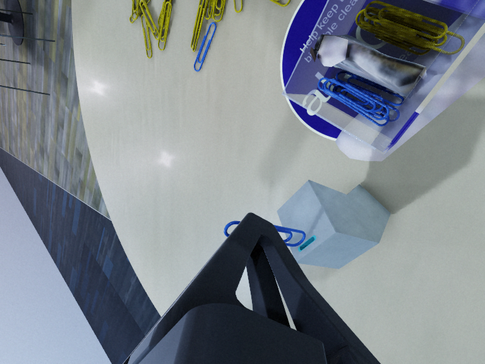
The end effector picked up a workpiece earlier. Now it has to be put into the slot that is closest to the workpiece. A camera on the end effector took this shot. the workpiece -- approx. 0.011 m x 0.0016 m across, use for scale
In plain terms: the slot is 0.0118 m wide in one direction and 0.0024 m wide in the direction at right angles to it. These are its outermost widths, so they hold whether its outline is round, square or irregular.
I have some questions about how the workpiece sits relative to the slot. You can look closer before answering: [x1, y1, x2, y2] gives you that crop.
[260, 180, 360, 280]
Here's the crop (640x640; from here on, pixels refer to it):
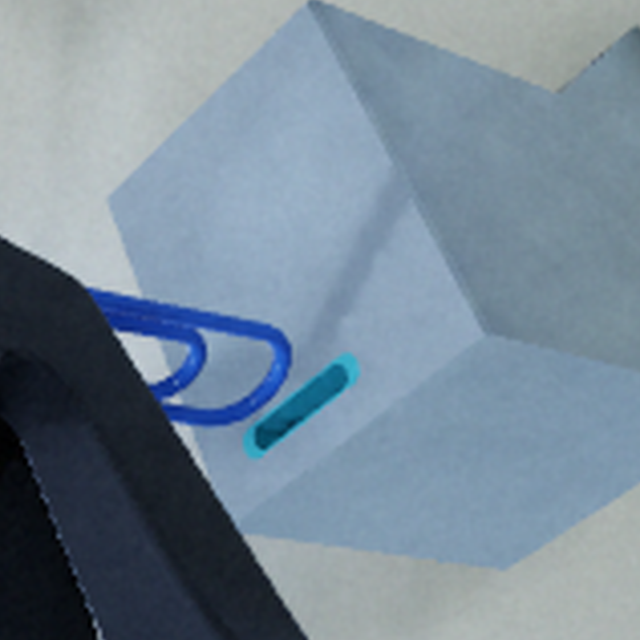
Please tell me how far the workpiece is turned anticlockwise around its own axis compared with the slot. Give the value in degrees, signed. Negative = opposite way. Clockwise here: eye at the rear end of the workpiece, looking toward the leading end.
17
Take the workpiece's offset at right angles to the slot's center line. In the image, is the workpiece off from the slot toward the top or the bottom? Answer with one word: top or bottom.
top
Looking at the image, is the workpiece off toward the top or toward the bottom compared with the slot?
It's off toward the top of the image.
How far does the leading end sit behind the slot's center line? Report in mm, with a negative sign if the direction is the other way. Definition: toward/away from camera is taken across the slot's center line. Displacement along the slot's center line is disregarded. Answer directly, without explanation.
1
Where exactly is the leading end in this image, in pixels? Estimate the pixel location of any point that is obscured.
(279, 382)
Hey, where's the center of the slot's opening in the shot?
(299, 407)
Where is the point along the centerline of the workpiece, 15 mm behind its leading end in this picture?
(151, 360)
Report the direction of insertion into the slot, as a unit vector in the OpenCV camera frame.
[0.82, 0.26, 0.51]
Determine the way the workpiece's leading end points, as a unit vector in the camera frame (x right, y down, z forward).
[0.82, 0.24, 0.52]
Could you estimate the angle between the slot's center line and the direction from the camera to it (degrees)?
42°
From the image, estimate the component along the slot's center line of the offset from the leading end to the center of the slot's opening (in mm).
2 mm
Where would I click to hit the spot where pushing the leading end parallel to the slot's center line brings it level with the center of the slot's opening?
(295, 386)
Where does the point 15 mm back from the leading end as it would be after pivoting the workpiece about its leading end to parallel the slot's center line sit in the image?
(151, 355)
